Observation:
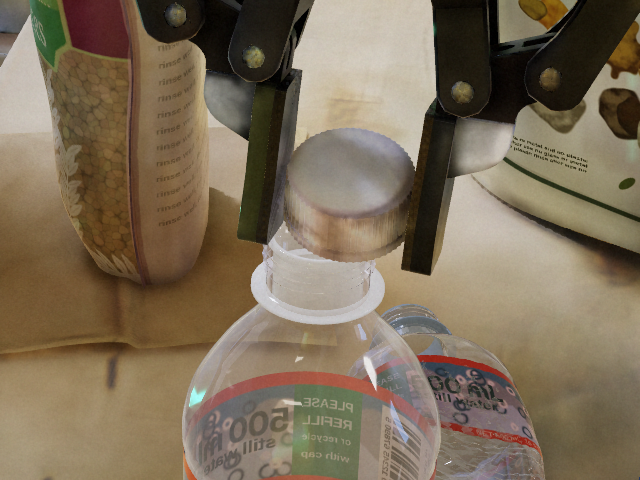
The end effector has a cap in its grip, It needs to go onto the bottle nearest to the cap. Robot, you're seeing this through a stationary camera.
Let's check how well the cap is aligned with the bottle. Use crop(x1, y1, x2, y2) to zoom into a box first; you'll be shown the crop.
crop(180, 0, 490, 310)
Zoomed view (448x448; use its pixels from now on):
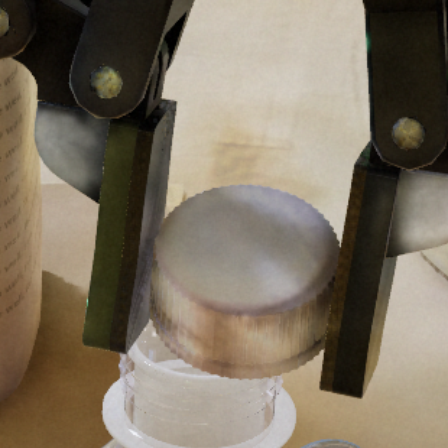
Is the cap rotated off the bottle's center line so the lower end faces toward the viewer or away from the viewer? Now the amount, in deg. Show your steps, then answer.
Lower end at (243, 311)
10 mm back along its center line: (246, 268)
If it were straight, that would be at (246, 257)
The difference has a component of 8.9 px toward the viewer
At about 3.18 px/mm, that's 8.9 / 3.18 = 2.8 mm
Its back end leans asin(2.8 / 10) = 16° that way, so its lower end points away from the viewer
Final answer: Away, 16°
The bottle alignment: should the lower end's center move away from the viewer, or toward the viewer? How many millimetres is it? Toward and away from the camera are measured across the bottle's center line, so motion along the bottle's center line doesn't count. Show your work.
Lower end at (243, 311), bottle at (202, 339)
Gap along the axis ≈ 7.0 mm
Pushed straight on, it lands at (241, 347)
Its miss has a component of 6.4 px toward the viewer
Scale that way ≈ 3.25 px/mm
Offset = 6.4 / 3.25 = 2.0 mm
Final answer: Away, 2.0 mm
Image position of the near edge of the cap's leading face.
(240, 382)
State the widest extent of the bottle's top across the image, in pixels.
154 px
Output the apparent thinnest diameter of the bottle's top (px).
80 px
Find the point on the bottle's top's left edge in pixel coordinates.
(125, 335)
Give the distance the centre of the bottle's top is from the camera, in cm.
47.9 cm
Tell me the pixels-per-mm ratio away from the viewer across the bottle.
3.2
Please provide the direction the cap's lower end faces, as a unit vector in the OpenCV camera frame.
[-0.03, 0.66, 0.75]
